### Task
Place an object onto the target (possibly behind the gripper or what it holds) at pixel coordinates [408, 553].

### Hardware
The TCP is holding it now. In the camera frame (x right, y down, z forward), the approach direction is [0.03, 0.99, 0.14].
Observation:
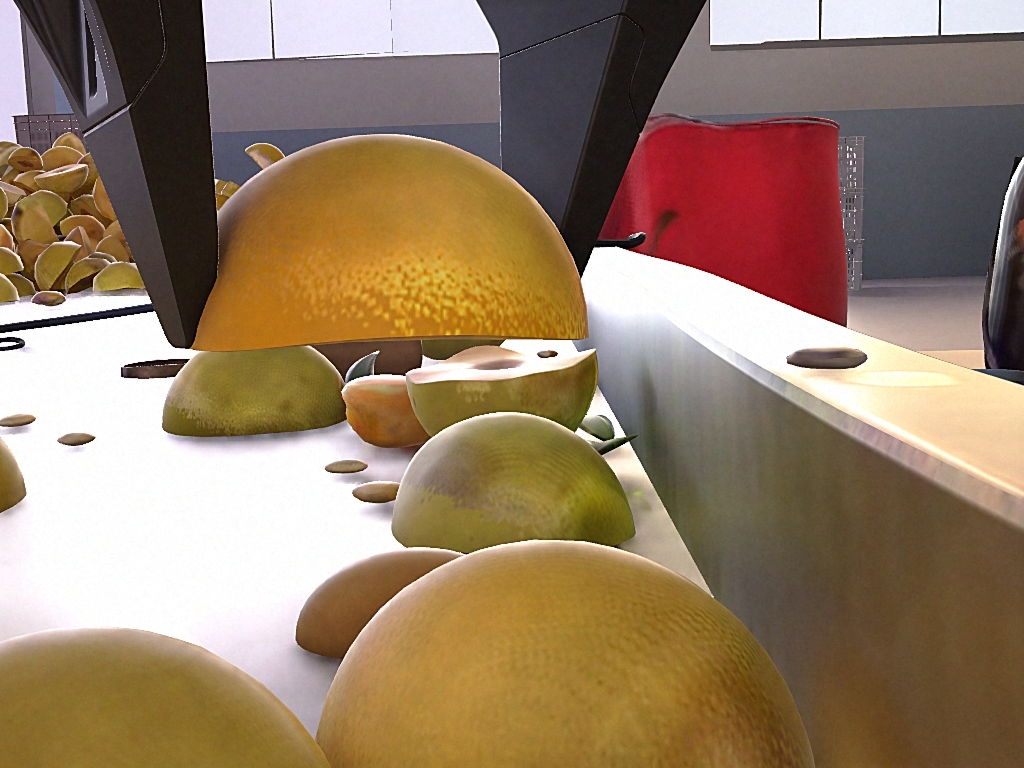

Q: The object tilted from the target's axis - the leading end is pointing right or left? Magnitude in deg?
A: 2° left

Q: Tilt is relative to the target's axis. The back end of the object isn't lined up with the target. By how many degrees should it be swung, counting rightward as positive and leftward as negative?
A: -2°

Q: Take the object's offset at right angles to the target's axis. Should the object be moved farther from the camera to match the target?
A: Yes

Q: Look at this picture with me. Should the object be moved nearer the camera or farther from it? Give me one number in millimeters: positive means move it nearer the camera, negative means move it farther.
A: -4 mm

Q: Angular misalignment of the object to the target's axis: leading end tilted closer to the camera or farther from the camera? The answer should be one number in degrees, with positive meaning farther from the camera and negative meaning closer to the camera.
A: -4
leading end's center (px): (385, 343)
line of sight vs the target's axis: 74°
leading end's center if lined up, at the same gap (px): (398, 340)
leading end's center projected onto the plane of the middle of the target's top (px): (396, 560)
